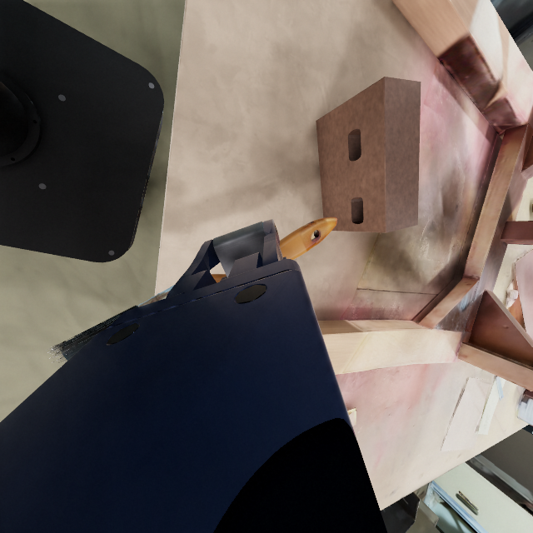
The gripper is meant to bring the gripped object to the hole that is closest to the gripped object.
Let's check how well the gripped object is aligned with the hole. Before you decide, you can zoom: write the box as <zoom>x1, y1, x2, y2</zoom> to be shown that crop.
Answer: <zoom>270, 150, 410, 290</zoom>
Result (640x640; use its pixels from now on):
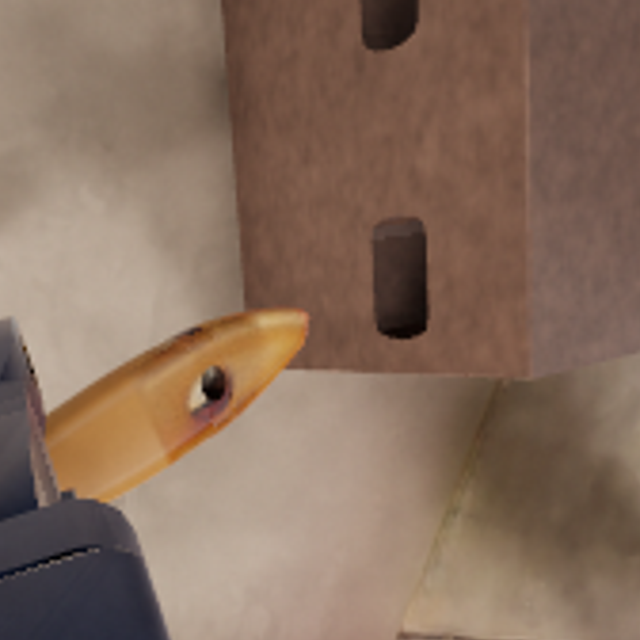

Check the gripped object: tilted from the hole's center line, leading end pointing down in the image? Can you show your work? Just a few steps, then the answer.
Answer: Leading end at [303, 316]
50 mm back along its center line: [127, 426]
If it were straight, that would be at [88, 357]
The difference has a component of 73.8 px down in the image
At about 5.65 px/mm, that's 73.8 / 5.65 = 13.1 mm
Its back end leans asin(13.1 / 50) = 15° that way, so its leading end points up in the image
So: no

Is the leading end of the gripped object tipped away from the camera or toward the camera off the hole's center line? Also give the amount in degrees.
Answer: away, 7 degrees

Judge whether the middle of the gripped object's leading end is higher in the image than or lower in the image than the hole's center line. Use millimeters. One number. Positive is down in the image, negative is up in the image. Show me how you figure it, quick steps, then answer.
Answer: Leading end at [303, 316], hole at [399, 278]
Gap along the axis ≈ 25.9 mm
Pushed straight in, it lands at [399, 298]
Its miss has a component of 19.4 px down in the image
Scale that way ≈ 4.9 px/mm
Offset = 19.4 / 4.9 = 4.0 mm
So: 4.0

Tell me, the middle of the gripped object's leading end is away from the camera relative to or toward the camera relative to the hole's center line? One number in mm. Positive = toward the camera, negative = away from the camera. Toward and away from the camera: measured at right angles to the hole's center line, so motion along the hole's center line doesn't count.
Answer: -0.5
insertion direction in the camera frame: [0.89, -0.23, 0.39]
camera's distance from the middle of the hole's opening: 23.9 cm
